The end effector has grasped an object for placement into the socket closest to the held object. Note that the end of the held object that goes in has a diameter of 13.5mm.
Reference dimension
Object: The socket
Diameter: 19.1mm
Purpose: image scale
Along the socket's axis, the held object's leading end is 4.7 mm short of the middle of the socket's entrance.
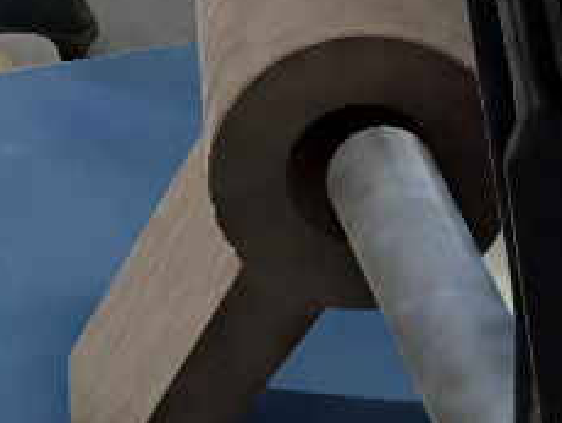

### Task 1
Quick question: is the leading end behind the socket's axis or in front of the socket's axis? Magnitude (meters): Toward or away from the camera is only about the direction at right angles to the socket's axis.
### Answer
In front, 0.0019 m

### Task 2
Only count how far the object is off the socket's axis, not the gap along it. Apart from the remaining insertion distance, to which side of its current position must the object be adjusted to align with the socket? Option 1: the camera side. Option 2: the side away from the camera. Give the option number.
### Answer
2

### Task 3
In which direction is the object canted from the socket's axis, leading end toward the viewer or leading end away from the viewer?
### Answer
Away

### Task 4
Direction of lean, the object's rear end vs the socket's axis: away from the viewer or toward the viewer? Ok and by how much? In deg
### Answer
Toward, 5°

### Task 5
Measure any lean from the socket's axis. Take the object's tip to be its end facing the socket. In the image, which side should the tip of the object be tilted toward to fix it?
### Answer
Right

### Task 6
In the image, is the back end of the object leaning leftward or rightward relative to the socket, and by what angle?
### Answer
Rightward, 7°
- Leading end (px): (379, 175)
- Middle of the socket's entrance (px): (362, 174)
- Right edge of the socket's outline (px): (440, 164)
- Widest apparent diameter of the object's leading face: 110 px
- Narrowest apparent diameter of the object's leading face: 101 px
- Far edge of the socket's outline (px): (371, 243)
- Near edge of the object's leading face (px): (372, 124)
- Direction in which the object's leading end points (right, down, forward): [-0.13, -0.35, 0.93]
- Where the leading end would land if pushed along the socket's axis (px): (377, 158)
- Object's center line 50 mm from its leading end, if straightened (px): (402, 365)
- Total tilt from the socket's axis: 9°
